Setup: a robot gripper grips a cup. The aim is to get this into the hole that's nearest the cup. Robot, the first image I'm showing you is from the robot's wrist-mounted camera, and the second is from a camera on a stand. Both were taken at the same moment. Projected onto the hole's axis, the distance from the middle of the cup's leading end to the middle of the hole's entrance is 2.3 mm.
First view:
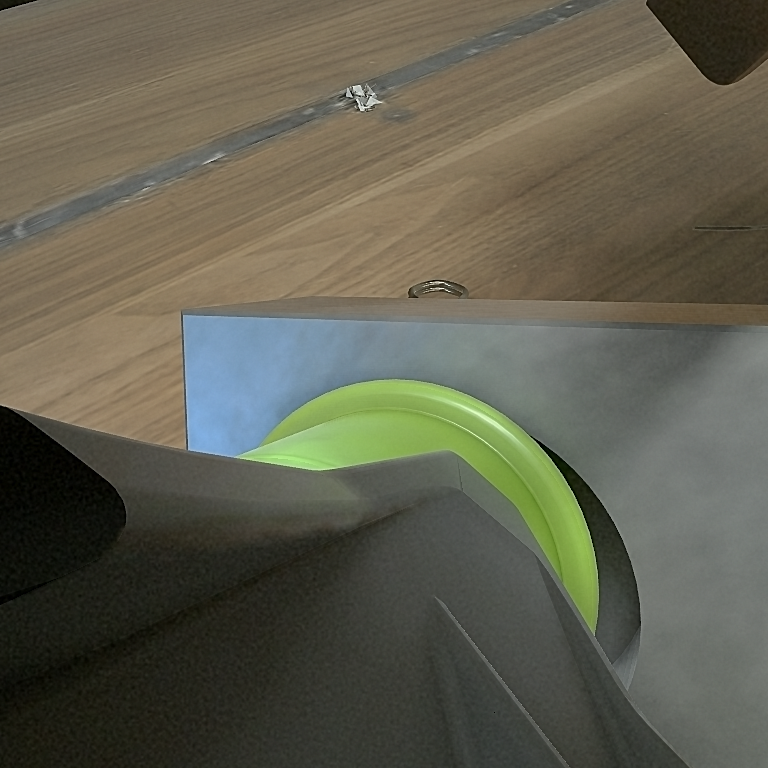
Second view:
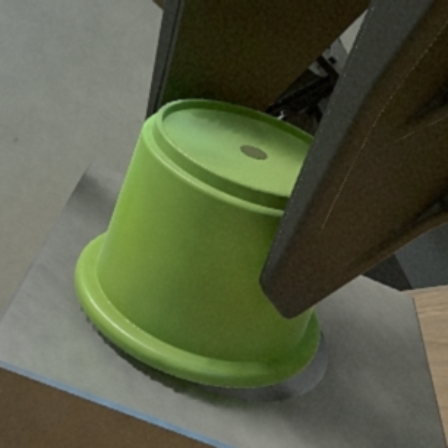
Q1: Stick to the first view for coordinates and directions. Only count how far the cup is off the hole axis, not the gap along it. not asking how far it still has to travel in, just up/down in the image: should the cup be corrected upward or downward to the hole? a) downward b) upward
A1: a

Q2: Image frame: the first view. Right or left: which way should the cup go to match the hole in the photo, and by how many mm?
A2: Right, 3.8 mm

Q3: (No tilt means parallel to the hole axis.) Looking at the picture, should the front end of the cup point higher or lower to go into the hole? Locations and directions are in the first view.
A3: higher

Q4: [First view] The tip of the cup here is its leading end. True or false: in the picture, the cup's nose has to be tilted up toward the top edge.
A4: True
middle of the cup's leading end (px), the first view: (400, 572)
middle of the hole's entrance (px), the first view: (433, 599)
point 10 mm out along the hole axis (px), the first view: (407, 631)
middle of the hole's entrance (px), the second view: (214, 309)
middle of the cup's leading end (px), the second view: (198, 303)
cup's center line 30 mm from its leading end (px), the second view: (246, 171)
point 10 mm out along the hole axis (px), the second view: (233, 271)
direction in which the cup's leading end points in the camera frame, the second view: [-0.31, 0.78, 0.54]
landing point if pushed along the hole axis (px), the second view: (194, 311)
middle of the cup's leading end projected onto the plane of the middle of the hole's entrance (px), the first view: (406, 566)

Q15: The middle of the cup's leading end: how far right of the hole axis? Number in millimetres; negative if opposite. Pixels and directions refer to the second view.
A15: -3.4

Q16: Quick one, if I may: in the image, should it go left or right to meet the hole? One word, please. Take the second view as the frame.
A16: right
